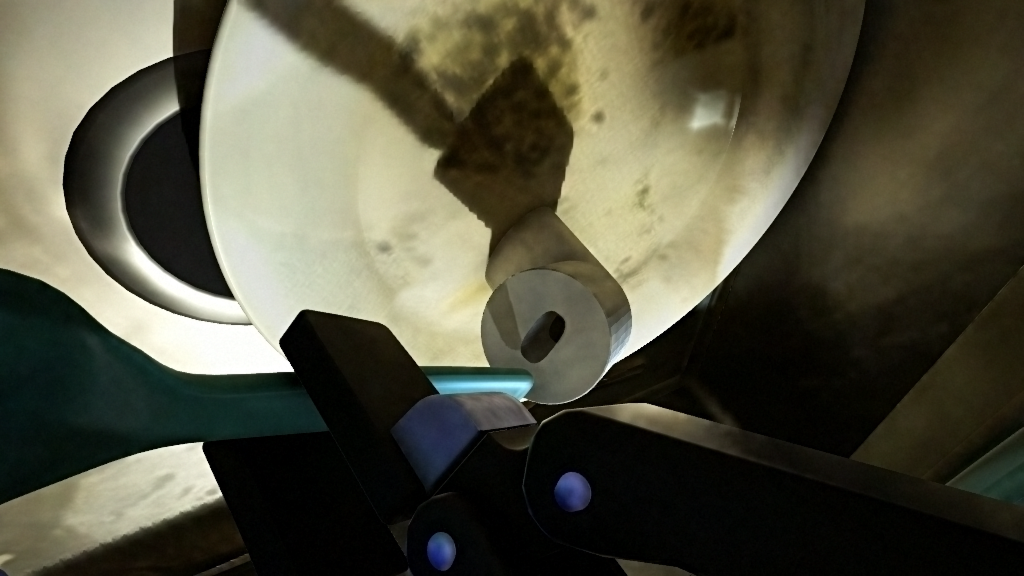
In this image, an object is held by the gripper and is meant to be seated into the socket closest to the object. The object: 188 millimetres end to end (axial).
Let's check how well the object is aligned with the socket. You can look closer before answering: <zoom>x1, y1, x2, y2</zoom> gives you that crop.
<zoom>360, 270, 620, 530</zoom>
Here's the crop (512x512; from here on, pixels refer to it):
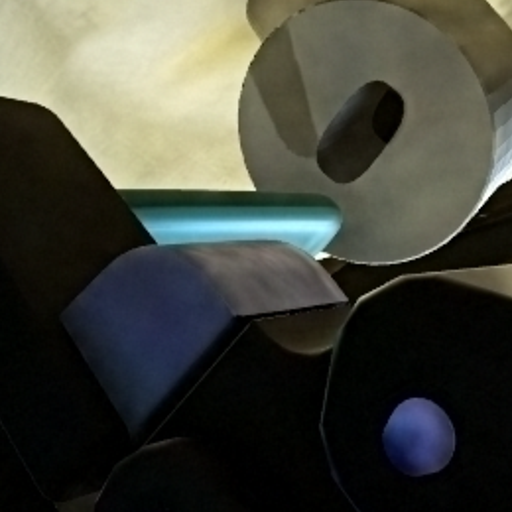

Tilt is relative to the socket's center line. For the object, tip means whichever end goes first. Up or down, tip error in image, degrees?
Down 15°

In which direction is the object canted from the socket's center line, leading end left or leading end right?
Right

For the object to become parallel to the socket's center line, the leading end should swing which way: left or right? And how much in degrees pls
Left, 4°

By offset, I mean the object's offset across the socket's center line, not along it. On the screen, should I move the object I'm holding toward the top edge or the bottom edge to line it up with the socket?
top

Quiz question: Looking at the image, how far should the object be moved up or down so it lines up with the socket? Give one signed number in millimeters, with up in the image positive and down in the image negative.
+17 mm
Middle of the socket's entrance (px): (359, 132)
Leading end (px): (325, 231)
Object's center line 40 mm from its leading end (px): (202, 239)
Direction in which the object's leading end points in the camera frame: [0.44, 0.14, 0.89]
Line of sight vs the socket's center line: 23°
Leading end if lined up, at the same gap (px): (354, 135)
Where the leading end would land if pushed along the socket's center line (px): (330, 227)
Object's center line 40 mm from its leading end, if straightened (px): (217, 317)
